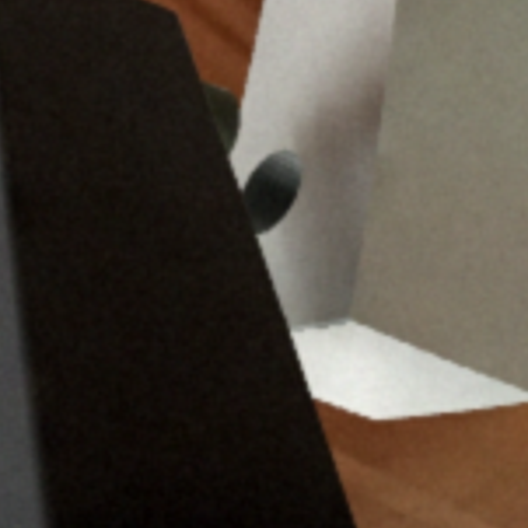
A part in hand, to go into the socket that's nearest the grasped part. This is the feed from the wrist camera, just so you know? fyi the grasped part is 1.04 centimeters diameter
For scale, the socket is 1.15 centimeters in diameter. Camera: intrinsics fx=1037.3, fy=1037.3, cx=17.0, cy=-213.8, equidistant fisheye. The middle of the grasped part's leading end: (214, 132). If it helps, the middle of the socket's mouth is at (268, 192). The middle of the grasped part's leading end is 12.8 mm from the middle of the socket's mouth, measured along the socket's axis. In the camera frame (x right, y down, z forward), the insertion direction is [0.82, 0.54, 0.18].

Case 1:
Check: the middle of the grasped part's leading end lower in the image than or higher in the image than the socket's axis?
Higher
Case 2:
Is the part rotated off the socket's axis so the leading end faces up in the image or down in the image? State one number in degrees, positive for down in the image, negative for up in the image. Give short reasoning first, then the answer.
Leading end at (214, 132)
10 mm back along its center line: (142, 109)
If it were straight, that would be at (145, 94)
The difference has a component of 14.1 px down in the image
At about 9.08 px/mm, that's 14.1 / 9.08 = 1.6 mm
Its back end leans asin(1.6 / 10) = 9° that way, so its leading end points up in the image
Answer: -9
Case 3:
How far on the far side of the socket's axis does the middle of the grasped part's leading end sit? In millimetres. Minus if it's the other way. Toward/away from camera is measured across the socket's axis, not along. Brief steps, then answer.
Leading end at (214, 132), socket at (268, 192)
Gap along the axis ≈ 12.8 mm
Pushed straight in, it lands at (295, 176)
Its miss has a component of 15.3 px toward the camera
Scale that way ≈ 4.56 px/mm
Offset = 15.3 / 4.56 = 3.4 mm
Answer: -3.4
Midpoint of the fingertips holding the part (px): (25, 53)
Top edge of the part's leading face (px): (231, 90)
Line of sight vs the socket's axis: 56°
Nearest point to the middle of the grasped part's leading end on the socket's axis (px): (188, 150)
